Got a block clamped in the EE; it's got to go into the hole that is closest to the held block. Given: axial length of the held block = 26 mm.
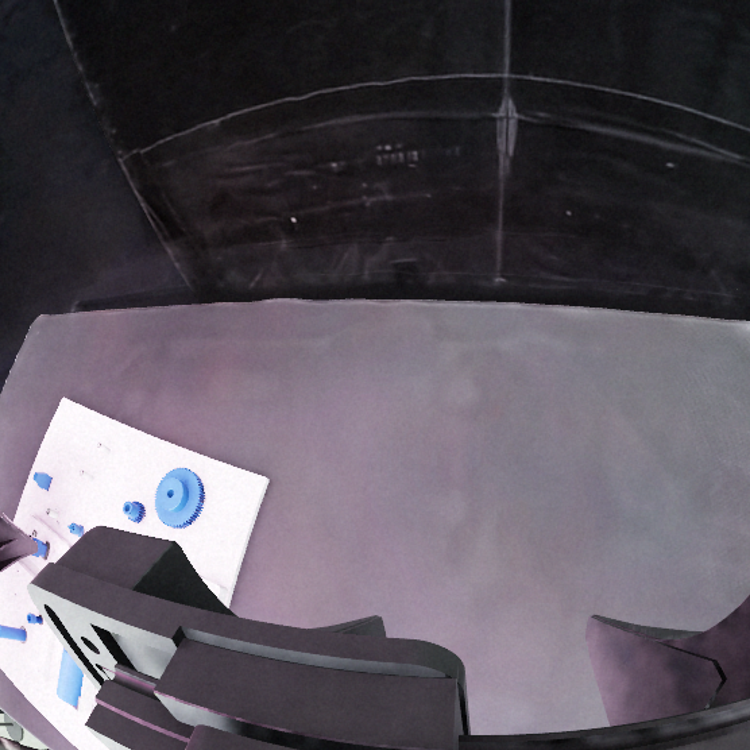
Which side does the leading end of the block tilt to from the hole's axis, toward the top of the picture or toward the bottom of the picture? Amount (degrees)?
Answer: Hard to tell from this view: probably between 21 deg up and 8 deg down. I'd look again from closer, or from another side.

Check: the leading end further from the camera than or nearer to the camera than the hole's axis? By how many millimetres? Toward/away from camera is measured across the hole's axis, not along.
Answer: Can't tell exactly from this view: somewhere between 8 mm nearer and 5 mm further. A closer look or another angle would help.

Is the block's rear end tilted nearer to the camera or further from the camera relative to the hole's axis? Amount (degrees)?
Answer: Unclear from this view: probably between 16 deg nearer and 13 deg further. I'd look again from closer, or from another side.
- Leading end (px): (44,550)
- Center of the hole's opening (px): (46,550)
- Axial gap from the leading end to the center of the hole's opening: 3 mm
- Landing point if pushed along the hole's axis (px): (46,550)
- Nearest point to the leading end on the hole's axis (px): (44,550)
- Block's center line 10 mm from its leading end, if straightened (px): (38,548)
